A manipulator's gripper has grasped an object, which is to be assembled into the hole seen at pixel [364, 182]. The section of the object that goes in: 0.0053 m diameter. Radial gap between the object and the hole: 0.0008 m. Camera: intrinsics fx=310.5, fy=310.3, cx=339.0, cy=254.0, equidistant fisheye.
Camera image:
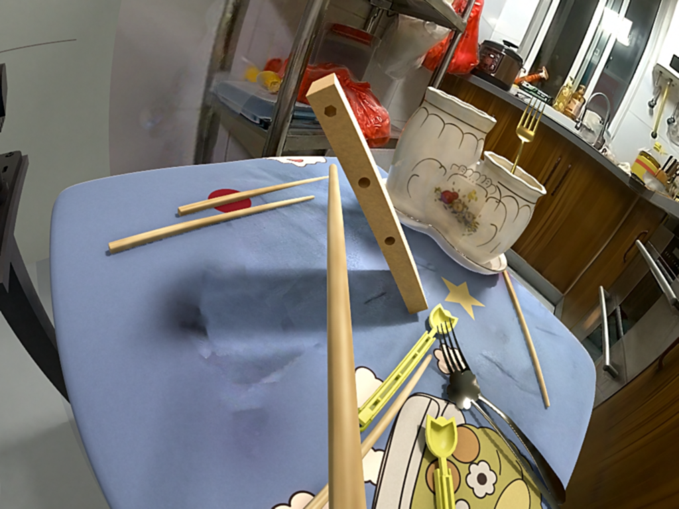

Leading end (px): [333, 166]
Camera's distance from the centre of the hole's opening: 18.0 cm
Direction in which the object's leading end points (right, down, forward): [-0.03, -0.64, 0.77]
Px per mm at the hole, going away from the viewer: 1.6
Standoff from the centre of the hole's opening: 16.1 mm
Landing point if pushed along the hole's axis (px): [332, 155]
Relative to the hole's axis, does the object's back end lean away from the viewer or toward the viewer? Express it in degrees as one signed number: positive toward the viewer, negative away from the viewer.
-0.6
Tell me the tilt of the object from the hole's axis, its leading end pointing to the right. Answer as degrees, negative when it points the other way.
-0.8
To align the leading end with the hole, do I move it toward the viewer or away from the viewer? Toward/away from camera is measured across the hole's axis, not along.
Away
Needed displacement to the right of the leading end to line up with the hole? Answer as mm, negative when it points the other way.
15.6
